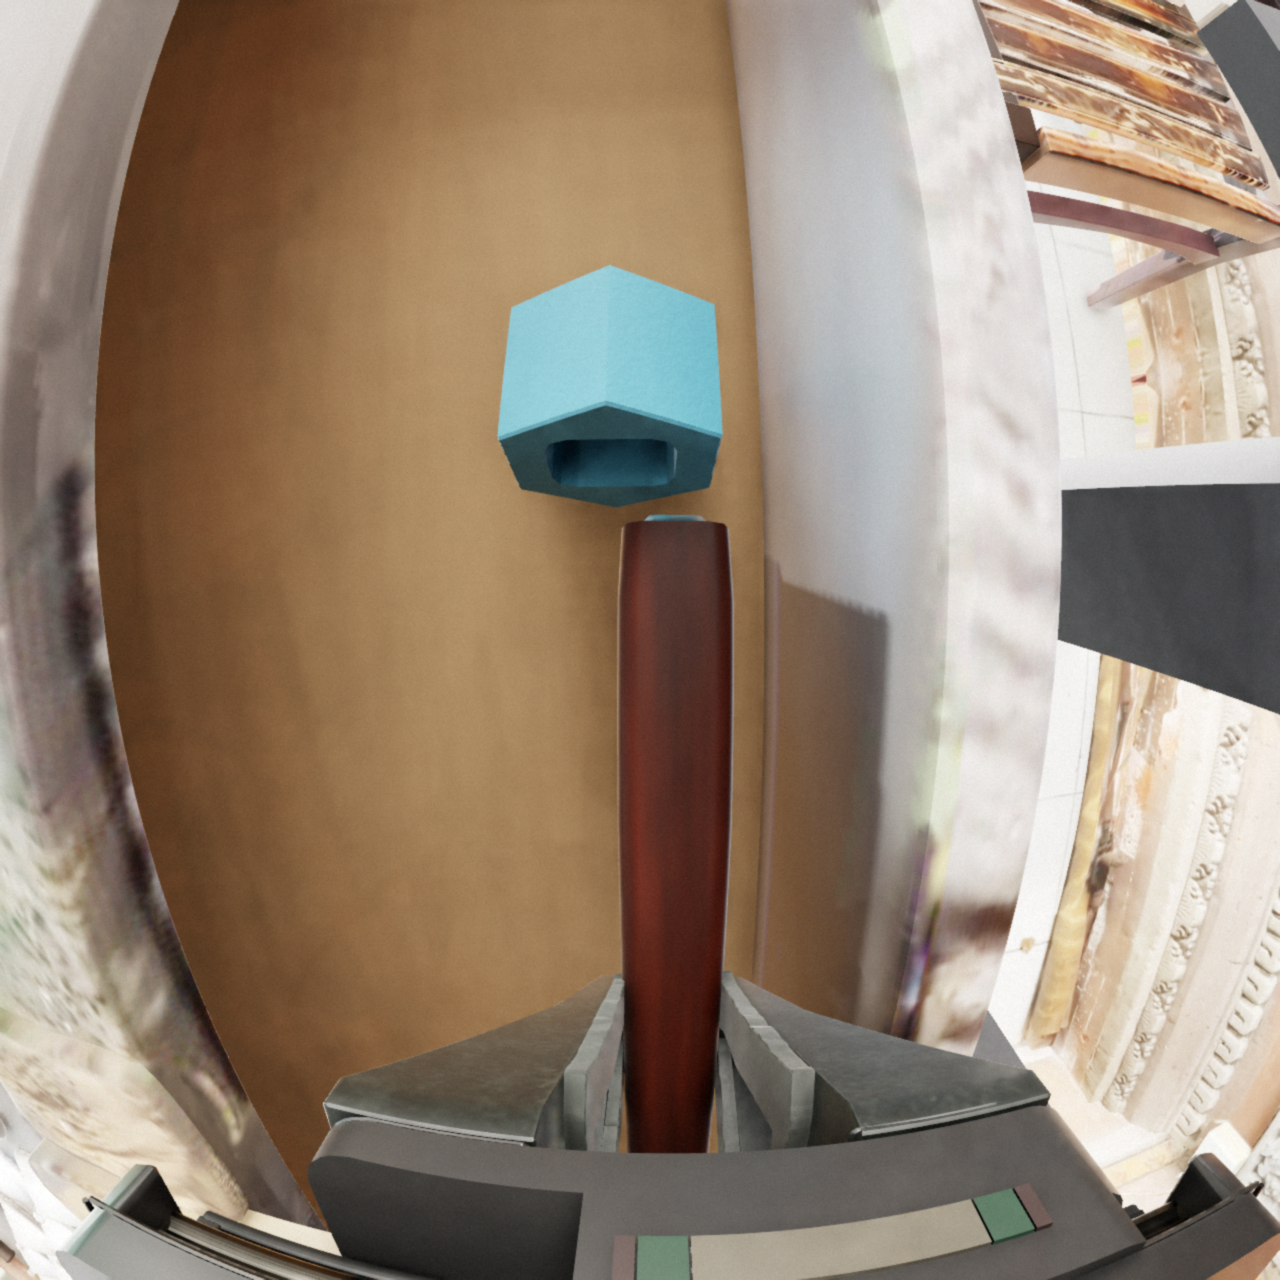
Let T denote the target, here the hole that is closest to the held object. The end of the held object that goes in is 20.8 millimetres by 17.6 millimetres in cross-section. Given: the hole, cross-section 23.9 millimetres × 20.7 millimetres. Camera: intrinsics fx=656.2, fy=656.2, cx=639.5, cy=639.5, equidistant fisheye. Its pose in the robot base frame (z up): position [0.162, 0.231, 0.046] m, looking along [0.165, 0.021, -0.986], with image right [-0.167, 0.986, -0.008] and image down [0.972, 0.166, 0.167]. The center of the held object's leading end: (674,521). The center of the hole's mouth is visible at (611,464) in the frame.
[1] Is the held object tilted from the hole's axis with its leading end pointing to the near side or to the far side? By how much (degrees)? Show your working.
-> If it were straight, the held object would be seen about 70° from end-on
It's seen about 69° from end-on
Its tail end leans 70 - 69 = 1° to the near side, so its leading end points to the far side
Final answer: far side, 1 deg
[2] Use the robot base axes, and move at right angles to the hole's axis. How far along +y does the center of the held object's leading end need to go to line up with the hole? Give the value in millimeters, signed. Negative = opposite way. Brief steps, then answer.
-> Move right ≈ -11.9 mm, along [-0.17, 0.99, 0.00]
Move to the far side ≈ -8.4 mm, along [0.33, 0.06, -0.94]
y: -11.9 × 0.99 + -8.4 × 0.06 = -12.3 mm
Final answer: -12.3
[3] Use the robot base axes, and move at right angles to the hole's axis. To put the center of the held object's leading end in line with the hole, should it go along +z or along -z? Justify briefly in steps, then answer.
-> Move right ≈ -11.9 mm, along [-0.17, 0.99, 0.00]
Move to the far side ≈ -8.4 mm, along [0.33, 0.06, -0.94]
z: -11.9 × 0.0 + -8.4 × -0.94 = 7.9 mm
Final answer: +z
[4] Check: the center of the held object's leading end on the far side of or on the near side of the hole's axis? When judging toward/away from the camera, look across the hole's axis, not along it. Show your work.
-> Leading end at (674,521), hole at (611,464)
Gap along the axis ≈ 8.4 mm
Pushed straight in, it lands at (673,482)
Its miss has a component of 18.1 px to the far side
Scale that way ≈ 2.14 px/mm
Offset = 18.1 / 2.14 = 8.5 mm
Final answer: far side
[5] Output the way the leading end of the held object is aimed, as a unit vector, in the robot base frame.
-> [-0.93, -0.15, -0.34]
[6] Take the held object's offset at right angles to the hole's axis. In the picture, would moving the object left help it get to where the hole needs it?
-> Yes
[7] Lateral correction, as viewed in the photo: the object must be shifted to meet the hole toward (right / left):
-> Left
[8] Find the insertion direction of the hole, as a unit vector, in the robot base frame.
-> [-0.93, -0.16, -0.34]
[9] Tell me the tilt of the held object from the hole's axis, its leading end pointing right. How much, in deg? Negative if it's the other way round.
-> 1
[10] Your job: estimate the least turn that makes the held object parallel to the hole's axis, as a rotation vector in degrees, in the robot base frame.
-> [0, 0, 1]
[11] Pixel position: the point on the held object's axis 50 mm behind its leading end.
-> (674,784)
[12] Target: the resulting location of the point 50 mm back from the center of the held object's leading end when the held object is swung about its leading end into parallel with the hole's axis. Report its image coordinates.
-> (676,784)
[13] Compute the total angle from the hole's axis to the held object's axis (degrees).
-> 1 deg
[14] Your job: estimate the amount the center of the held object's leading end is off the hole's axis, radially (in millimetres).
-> 14.6 mm
